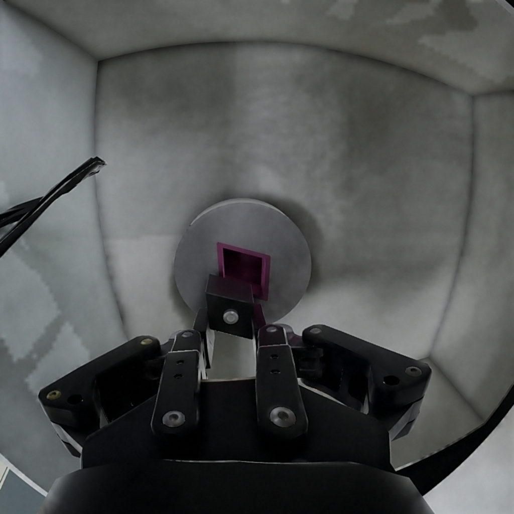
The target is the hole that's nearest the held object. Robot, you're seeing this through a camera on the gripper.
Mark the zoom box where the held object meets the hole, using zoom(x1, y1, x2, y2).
zoom(130, 230, 290, 390)
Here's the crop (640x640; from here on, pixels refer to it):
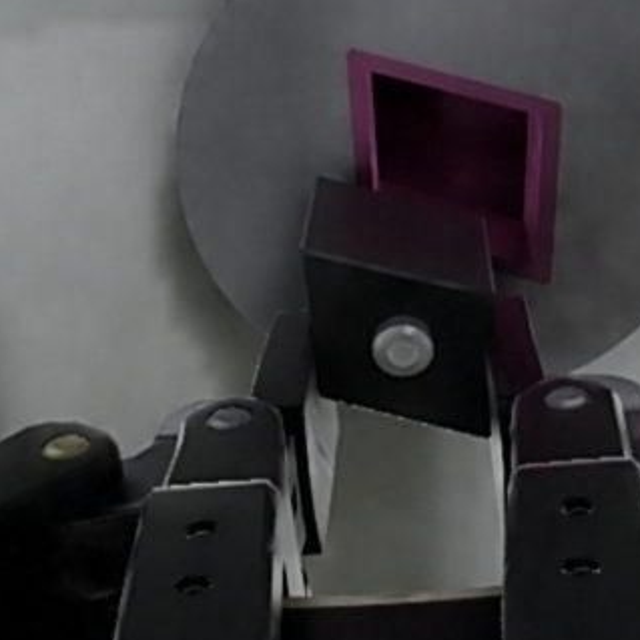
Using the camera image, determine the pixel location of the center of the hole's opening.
(453, 173)
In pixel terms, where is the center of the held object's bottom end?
(400, 266)
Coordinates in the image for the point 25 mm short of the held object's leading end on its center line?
(399, 352)
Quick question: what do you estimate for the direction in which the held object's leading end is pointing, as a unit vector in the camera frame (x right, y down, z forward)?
[-0.09, -0.32, 0.94]
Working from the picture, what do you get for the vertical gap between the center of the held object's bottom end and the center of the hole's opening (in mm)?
4.2 mm
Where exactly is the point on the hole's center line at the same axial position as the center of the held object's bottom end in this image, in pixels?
(454, 184)
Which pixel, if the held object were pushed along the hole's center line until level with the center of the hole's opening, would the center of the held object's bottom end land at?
(400, 253)
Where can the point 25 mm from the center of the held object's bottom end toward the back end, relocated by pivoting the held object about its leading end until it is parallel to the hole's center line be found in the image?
(400, 354)
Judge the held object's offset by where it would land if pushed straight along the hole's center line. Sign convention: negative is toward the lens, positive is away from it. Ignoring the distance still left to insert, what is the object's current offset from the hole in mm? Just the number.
13.6
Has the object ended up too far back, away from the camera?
Yes
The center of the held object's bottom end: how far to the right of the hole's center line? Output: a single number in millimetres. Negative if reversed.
-9.0
